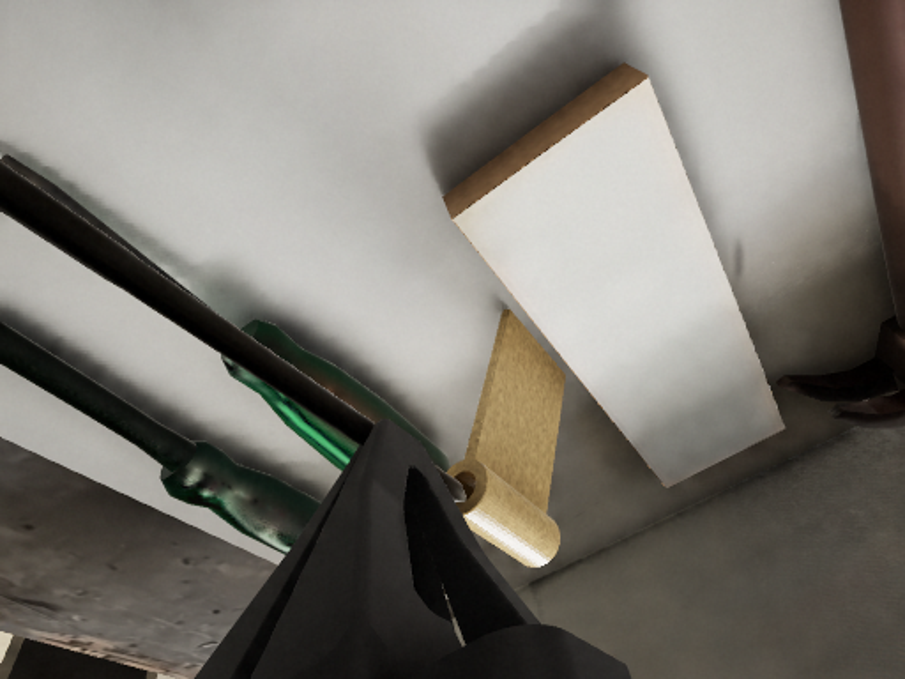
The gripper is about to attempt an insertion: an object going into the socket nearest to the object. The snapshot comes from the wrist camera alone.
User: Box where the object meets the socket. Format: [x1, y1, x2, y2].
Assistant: [390, 410, 570, 590]
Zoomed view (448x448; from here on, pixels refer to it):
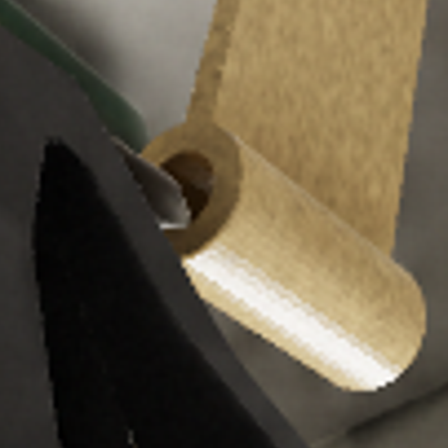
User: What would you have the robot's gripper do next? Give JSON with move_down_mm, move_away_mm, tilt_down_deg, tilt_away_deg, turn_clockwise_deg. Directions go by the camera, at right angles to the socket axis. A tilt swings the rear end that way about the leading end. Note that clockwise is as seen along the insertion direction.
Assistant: {"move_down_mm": -2.6, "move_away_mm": 4.6, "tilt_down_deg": -1, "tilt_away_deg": -6, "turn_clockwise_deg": 0}
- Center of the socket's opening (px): (179, 189)
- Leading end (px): (183, 220)
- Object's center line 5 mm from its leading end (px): (155, 201)
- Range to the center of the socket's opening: 16.2 cm
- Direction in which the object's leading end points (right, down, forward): [0.64, 0.58, 0.51]
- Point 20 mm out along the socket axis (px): (74, 114)
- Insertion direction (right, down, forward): [0.57, 0.57, 0.59]
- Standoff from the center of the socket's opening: 1 mm
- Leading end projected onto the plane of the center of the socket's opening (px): (191, 225)
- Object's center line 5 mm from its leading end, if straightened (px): (158, 202)
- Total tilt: 6°
